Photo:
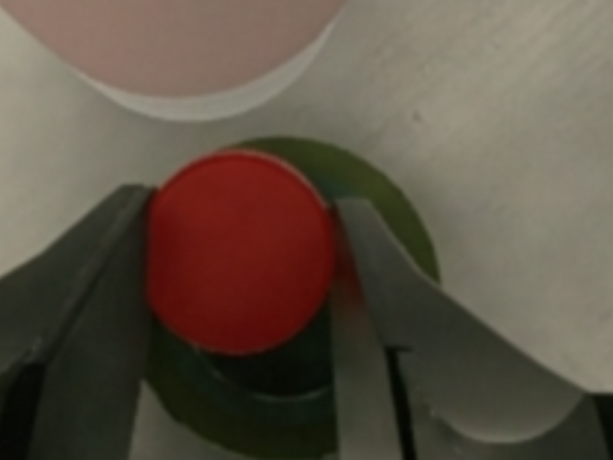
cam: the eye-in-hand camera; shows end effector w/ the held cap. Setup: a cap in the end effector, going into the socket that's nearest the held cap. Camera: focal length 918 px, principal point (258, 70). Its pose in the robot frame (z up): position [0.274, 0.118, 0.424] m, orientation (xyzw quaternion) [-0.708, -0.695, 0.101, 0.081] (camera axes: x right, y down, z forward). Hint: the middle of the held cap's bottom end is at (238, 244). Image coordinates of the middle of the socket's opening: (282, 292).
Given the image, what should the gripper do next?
Swing the cap's tail end 12 degrees toward the top of the picture, pivoting on its leading end. Shift the cap 7 mm to the right and 8 mm toward the bottom of the picture. Then guide it straight in.
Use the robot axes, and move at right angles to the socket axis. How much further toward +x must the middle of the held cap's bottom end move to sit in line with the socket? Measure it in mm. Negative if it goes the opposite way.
8
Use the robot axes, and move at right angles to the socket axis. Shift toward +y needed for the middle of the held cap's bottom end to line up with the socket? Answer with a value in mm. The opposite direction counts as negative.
7
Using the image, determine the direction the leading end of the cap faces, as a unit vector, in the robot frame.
[-0.20, 0.00, -0.98]
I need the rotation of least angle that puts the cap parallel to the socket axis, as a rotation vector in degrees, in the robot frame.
[0, -12, 0]
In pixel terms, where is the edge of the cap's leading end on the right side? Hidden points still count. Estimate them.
(332, 243)
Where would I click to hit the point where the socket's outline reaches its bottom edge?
(282, 401)
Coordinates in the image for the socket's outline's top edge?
(281, 190)
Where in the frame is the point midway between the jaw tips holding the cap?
(235, 185)
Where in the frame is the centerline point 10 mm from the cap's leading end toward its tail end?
(235, 252)
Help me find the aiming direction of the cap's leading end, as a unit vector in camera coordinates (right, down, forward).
[0.03, 0.05, 1.00]
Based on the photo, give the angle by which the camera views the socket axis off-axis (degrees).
1
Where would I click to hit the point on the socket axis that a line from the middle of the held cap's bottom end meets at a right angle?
(282, 292)
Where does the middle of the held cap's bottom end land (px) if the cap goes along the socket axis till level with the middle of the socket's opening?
(239, 245)
